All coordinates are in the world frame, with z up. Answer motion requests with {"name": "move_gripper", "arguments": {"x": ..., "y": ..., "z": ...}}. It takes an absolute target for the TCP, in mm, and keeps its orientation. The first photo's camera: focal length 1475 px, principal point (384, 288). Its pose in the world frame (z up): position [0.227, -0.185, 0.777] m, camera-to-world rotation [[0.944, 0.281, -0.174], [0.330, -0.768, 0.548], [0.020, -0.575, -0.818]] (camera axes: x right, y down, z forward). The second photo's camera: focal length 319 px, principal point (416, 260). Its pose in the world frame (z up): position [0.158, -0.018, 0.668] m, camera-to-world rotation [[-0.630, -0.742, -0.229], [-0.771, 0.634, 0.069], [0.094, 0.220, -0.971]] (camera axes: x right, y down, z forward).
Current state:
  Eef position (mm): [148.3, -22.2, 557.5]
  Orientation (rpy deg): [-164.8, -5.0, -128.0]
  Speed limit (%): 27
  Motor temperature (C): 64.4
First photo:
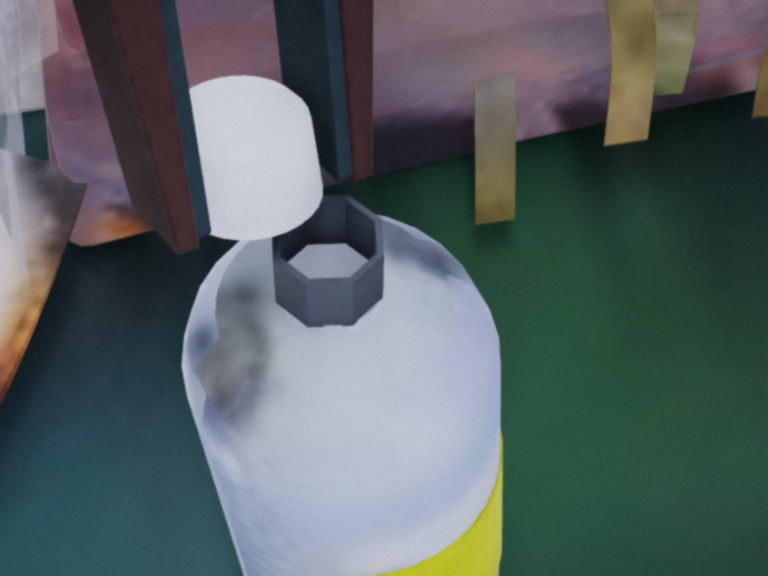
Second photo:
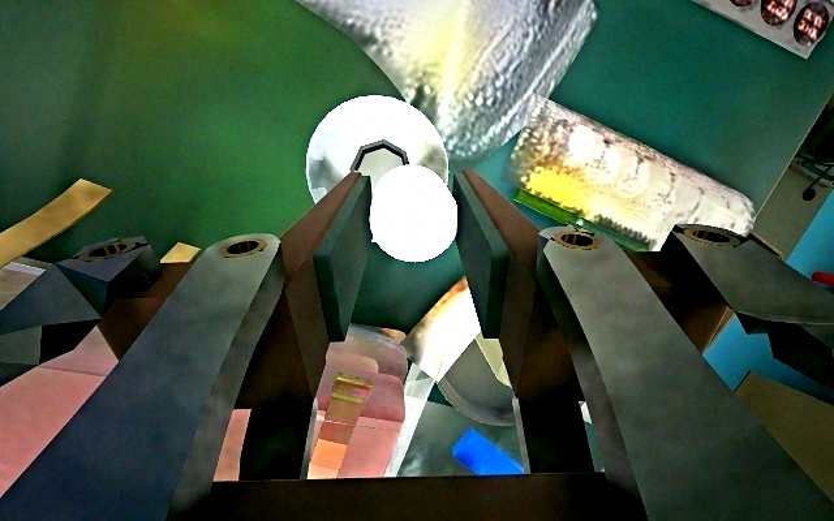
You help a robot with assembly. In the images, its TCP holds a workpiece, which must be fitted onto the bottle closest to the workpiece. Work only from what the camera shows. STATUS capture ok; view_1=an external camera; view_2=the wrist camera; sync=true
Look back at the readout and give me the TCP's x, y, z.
[148.3, -22.2, 557.5]

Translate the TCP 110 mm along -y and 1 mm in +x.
{"name": "move_gripper", "arguments": {"x": 149.3, "y": -132.2, "z": 557.5}}
